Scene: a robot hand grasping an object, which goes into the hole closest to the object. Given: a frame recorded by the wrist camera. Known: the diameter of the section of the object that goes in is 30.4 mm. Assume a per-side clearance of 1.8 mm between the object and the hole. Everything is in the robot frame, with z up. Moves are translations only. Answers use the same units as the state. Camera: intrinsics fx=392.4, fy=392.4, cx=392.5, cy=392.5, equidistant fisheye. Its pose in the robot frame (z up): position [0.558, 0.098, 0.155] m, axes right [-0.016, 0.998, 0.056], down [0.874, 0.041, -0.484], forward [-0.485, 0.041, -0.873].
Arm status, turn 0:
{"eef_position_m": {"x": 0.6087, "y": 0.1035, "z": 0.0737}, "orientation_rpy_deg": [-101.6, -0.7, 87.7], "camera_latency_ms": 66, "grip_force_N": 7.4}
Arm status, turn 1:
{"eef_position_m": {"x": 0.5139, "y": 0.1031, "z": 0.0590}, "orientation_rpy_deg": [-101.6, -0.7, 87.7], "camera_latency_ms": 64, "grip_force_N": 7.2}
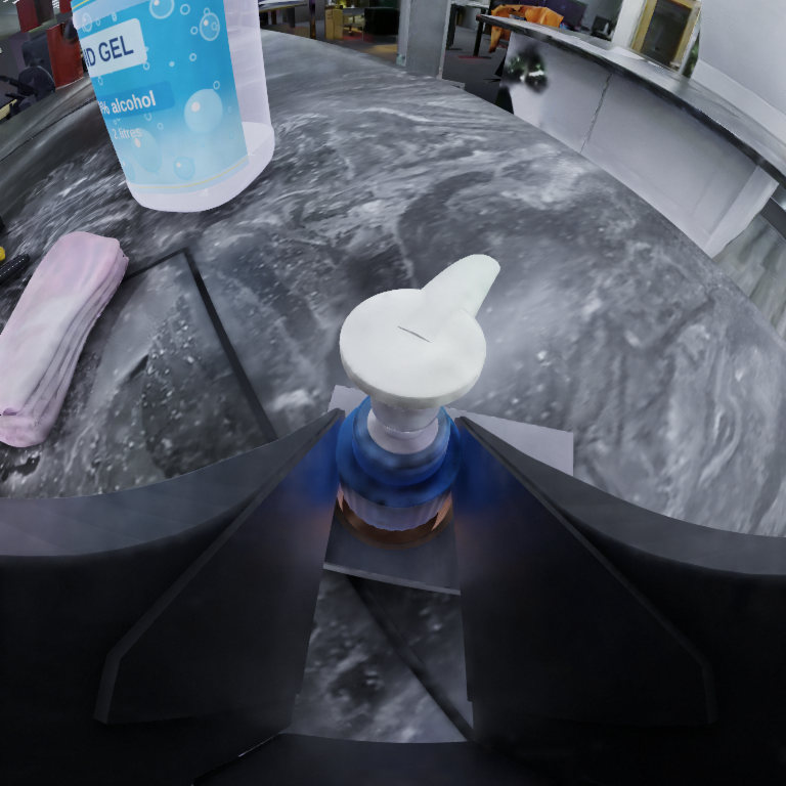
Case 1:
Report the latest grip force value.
7.2 N

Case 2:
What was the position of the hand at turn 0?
{"x": 0.6087, "y": 0.1035, "z": 0.0737}

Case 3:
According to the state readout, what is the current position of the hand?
{"x": 0.5139, "y": 0.1031, "z": 0.0590}

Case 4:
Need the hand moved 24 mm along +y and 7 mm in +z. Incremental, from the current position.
{"x": 0.0000, "y": 0.0240, "z": 0.0070}
